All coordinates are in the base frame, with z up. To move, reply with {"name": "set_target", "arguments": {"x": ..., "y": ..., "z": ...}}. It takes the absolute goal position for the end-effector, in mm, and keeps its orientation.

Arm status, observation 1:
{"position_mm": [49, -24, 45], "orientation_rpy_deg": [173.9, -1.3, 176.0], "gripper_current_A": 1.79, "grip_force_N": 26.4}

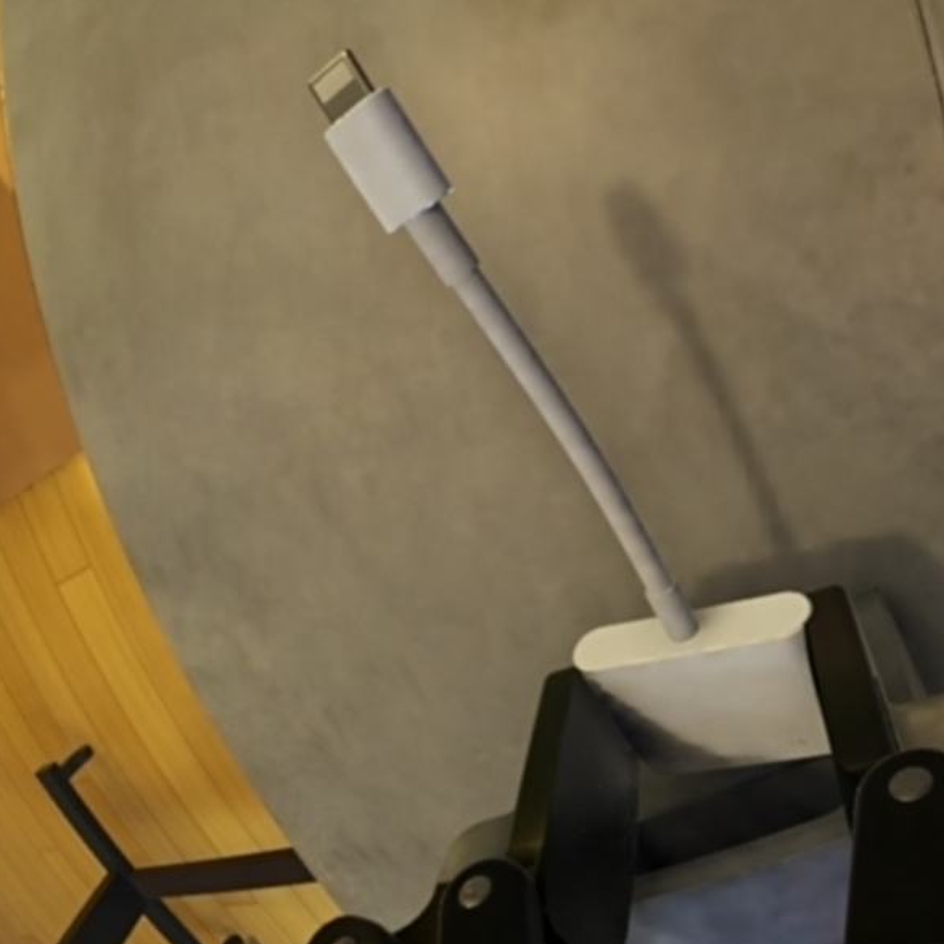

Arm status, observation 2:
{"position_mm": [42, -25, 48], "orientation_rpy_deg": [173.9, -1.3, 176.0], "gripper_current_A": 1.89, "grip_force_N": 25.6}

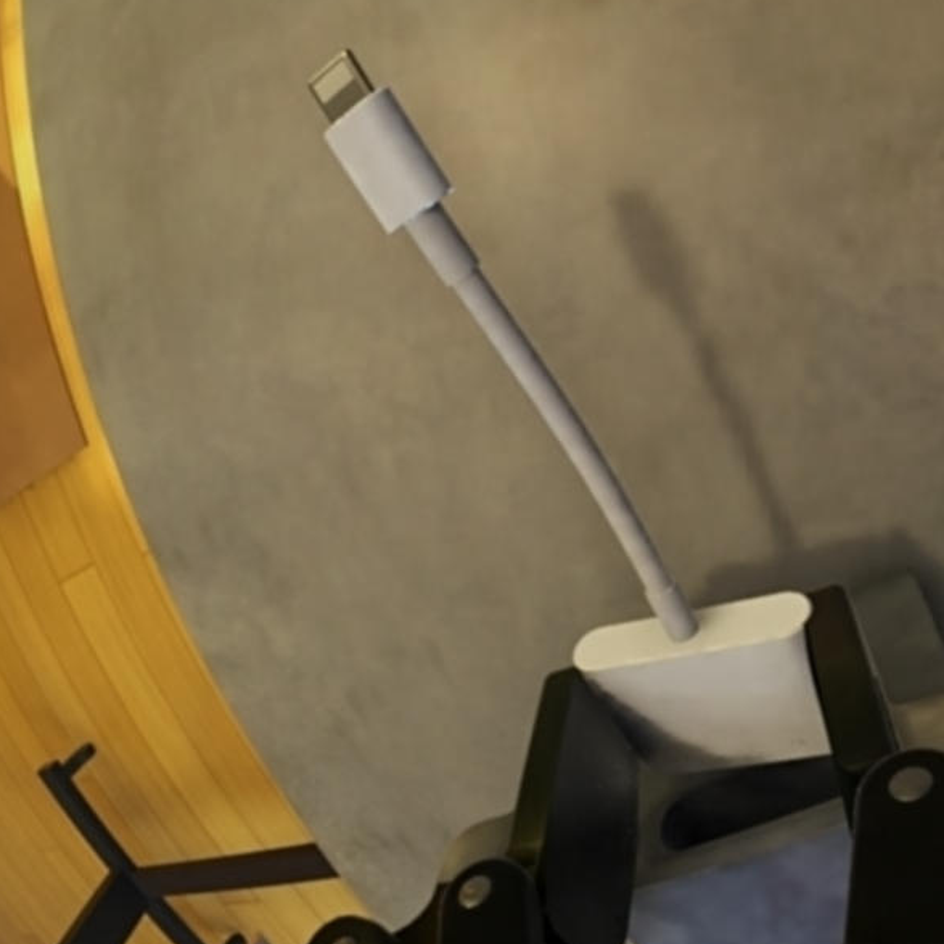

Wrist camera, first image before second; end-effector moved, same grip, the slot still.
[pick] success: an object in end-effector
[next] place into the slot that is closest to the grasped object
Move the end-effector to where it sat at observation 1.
{"name": "set_target", "arguments": {"x": 49, "y": -24, "z": 45}}
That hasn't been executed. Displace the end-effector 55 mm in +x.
{"name": "set_target", "arguments": {"x": 97, "y": -25, "z": 48}}
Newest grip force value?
25.6 N
